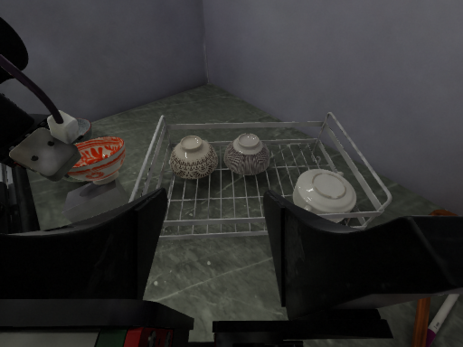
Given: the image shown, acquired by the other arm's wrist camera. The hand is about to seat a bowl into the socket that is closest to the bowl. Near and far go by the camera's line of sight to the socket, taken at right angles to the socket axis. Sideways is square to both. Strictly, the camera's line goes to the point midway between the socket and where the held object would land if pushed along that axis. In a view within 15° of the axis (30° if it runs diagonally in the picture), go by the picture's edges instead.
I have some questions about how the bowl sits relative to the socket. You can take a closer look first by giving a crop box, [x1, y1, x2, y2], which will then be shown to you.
[40, 120, 140, 220]
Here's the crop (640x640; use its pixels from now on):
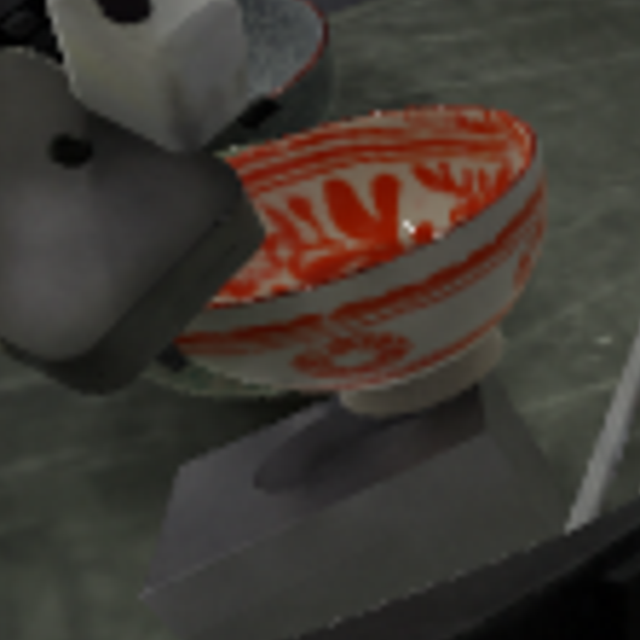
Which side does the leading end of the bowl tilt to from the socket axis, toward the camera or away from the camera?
Away
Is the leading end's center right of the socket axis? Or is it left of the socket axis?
Right
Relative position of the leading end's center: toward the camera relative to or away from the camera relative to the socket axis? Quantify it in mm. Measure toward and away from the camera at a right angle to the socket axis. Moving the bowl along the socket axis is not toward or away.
Hard to tell from this view: probably between 9.0 mm toward and 13.0 mm away. I'd look again from closer, or from another side.
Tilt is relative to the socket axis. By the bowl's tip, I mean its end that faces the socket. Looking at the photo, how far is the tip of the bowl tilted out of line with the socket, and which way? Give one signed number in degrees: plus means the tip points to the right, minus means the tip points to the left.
-4°
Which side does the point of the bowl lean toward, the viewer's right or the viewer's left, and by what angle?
The viewer's left, 4°
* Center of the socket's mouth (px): [347, 435]
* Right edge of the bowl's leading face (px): [501, 335]
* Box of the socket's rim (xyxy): [253, 384, 436, 492]
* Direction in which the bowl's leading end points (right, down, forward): [0.08, 0.80, 0.59]
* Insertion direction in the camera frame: [0.24, 0.82, 0.51]
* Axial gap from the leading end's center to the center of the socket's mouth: 6.8 mm
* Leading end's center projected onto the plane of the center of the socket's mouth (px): [437, 387]
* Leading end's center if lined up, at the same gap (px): [333, 418]
